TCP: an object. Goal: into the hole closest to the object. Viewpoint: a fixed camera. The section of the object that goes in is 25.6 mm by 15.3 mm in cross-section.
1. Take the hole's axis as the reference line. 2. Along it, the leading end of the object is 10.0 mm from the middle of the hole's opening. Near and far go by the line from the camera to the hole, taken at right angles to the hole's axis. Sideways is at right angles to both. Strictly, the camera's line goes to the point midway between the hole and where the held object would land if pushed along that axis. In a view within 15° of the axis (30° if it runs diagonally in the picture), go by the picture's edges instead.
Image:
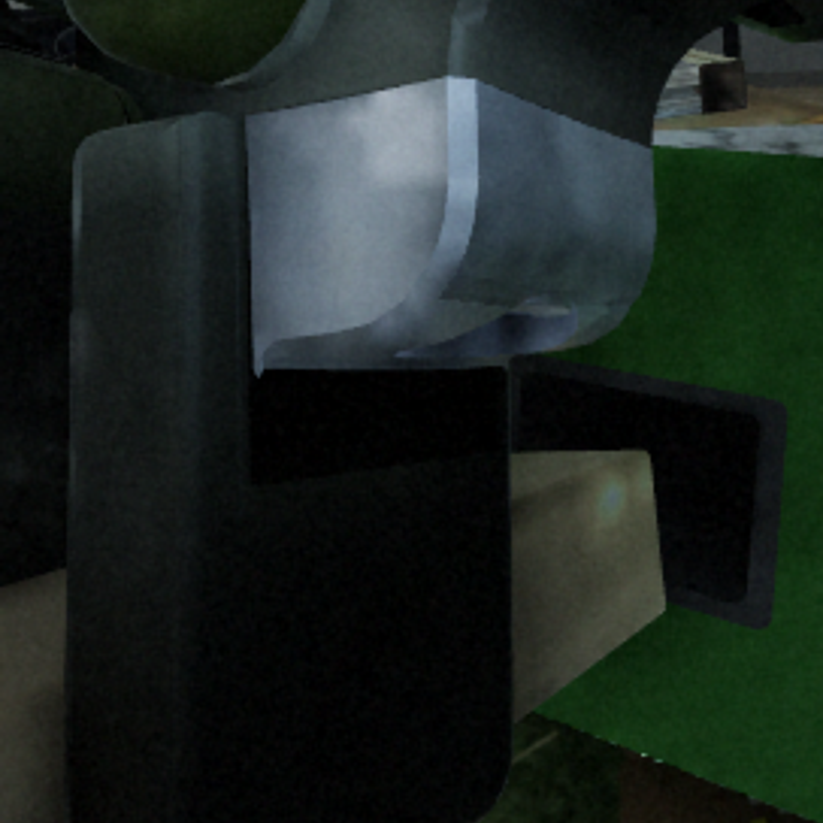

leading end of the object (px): [547, 528]
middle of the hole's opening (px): [627, 482]
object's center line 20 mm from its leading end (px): [392, 601]
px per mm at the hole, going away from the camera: 7.8
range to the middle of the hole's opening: 10.0 cm
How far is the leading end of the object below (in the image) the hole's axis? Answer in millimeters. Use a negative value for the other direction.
1.0
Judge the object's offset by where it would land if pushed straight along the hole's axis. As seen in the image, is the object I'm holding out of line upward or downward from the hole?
downward
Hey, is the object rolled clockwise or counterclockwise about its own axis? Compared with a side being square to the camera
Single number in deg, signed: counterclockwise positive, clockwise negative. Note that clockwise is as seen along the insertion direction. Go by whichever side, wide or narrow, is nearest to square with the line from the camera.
-21
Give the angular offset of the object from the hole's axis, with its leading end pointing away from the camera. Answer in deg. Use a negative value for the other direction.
4
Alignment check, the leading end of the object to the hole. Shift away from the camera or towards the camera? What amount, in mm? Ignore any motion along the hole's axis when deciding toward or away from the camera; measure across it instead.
3.3 mm towards
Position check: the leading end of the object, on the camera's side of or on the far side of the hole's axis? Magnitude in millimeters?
3.3 mm to the far side
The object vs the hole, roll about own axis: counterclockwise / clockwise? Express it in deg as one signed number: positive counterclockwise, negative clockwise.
12
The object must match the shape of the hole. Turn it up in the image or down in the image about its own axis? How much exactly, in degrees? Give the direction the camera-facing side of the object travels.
12 degrees down
